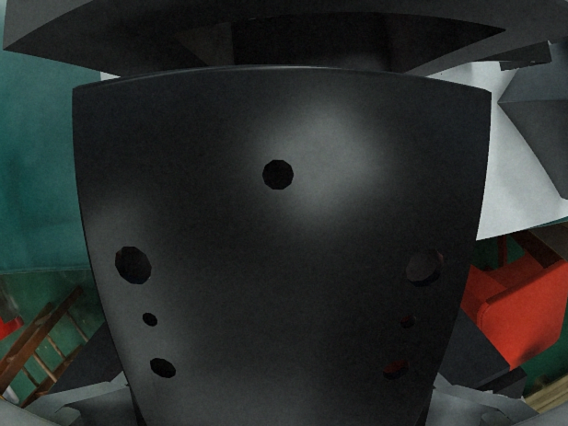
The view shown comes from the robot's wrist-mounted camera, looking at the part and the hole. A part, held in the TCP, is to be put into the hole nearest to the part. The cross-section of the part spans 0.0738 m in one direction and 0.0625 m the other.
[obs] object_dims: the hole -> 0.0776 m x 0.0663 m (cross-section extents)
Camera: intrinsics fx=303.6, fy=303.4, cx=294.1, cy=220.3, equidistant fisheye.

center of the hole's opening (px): (329, 60)
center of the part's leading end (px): (282, 96)
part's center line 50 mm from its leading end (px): (280, 285)
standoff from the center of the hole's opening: 12 mm
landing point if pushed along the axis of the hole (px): (277, 50)
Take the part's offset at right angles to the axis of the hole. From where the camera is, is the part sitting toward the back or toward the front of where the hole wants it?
front
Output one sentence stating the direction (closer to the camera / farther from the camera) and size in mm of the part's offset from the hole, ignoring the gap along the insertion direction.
The part is 16 mm closer to the camera.
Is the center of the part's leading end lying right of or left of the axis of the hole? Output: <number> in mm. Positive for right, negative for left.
-13
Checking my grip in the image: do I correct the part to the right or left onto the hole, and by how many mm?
Right, 13 mm
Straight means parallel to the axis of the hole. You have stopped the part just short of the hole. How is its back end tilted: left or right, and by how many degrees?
Left, 7°
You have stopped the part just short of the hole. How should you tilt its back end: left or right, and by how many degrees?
Right, 7°
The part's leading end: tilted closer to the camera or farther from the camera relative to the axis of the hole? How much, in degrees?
farther, 1 degree
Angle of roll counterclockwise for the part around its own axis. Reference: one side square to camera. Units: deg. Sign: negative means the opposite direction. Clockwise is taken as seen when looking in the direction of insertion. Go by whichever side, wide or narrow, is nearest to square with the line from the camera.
+1
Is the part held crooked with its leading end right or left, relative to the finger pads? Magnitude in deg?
0 degrees
